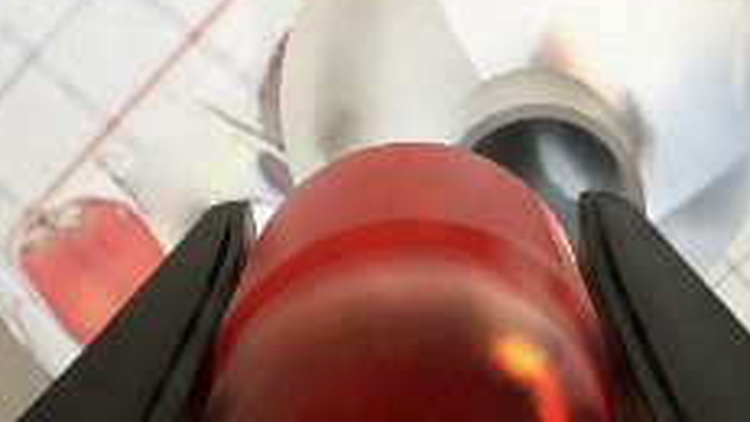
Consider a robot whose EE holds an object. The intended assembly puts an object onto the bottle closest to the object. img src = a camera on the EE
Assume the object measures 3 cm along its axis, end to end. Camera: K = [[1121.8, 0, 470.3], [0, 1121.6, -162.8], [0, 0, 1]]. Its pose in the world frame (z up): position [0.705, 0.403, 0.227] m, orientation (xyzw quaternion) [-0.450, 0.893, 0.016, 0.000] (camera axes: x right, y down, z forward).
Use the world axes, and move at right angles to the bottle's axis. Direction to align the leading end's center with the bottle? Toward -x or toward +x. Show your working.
Move to the right ≈ 12.0 mm, along [-0.60, -0.80, 0.00]
Move away from the viewer ≈ 0.6 mm, along [-0.80, 0.60, 0.00]
x: 12.0 × -0.6 + 0.6 × -0.8 = -7.7 mm
Answer: -x

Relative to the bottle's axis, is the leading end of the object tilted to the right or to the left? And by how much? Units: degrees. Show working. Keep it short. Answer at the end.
Leading end at [411, 304]
10 mm back along its center line: [411, 357]
If it were straight, that would be at [402, 363]
The difference has a component of 8.4 px to the right
At about 13.32 px/mm, that's 8.4 / 13.32 = 0.6 mm
Its rear end leans asin(0.6 / 10) = 3° that way, so its leading end points to the left
Answer: Left, 3°

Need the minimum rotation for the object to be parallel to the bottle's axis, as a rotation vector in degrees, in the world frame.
[-4, 0, 0]

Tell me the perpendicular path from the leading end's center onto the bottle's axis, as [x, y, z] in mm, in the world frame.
[-7.7, -9.2, 0.0]

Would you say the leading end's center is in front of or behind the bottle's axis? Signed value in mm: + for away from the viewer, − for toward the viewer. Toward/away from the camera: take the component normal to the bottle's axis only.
-0.6

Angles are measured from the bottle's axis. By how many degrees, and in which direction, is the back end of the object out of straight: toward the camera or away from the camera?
3°, toward the camera

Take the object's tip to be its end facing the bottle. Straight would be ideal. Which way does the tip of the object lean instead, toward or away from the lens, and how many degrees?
Away from the lens, 3°

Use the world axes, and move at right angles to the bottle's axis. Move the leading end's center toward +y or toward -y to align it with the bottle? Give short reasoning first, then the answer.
Move to the right ≈ 12.0 mm, along [-0.60, -0.80, 0.00]
Move away from the viewer ≈ 0.6 mm, along [-0.80, 0.60, 0.00]
y: 12.0 × -0.8 + 0.6 × 0.6 = -9.2 mm
Answer: -y

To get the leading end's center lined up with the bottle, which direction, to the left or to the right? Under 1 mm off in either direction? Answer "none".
Right

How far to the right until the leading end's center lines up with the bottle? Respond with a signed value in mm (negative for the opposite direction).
12.0

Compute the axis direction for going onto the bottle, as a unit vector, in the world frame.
[0.00, 0.00, -1.00]
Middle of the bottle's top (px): [540, 207]
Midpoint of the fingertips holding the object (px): [410, 265]
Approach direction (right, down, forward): [0.01, -0.03, 1.00]
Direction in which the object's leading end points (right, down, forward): [-0.05, 0.02, 1.00]
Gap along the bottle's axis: 24.8 mm
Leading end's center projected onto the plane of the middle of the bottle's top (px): [427, 200]
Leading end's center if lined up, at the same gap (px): [554, 313]
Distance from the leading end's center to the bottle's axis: 12.0 mm
